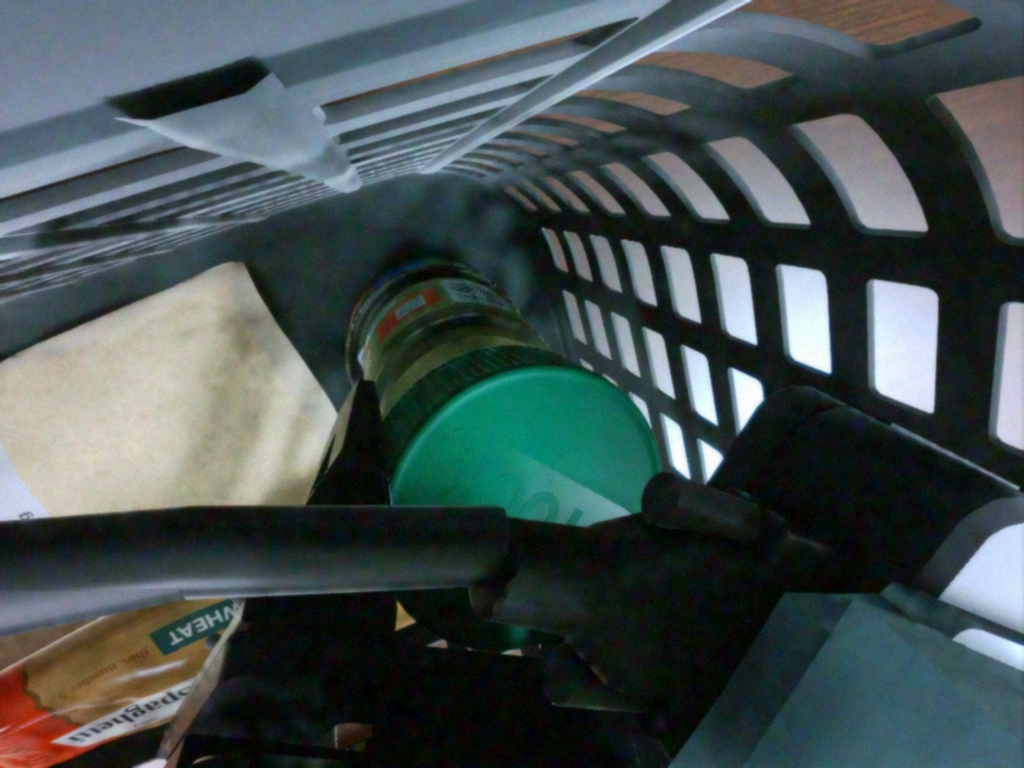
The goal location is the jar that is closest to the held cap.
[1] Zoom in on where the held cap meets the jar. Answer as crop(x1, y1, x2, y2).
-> crop(200, 160, 710, 670)
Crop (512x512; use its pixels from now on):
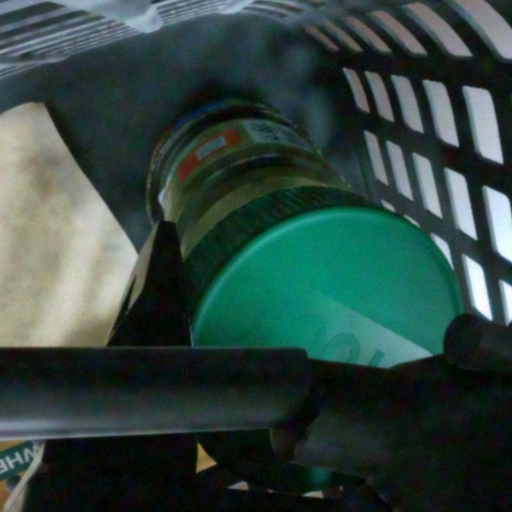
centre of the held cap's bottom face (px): (304, 322)
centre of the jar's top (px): (281, 269)
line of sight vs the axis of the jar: 28°
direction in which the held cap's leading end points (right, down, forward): [-0.35, -0.21, 0.91]
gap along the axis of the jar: 38.5 mm
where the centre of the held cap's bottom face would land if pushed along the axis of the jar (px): (275, 256)
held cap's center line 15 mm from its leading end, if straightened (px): (319, 357)
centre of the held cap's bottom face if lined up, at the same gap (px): (310, 338)

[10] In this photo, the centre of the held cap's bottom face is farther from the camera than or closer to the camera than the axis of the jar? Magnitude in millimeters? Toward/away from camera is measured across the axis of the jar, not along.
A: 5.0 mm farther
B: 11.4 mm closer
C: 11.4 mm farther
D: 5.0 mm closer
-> D

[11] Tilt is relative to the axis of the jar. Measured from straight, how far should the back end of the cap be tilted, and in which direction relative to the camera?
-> 6°, away from the camera

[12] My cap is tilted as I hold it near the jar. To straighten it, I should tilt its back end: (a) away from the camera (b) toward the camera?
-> a

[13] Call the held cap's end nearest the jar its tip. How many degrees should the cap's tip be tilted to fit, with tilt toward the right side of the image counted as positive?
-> 9°

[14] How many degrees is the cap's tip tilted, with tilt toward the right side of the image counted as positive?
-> -9°
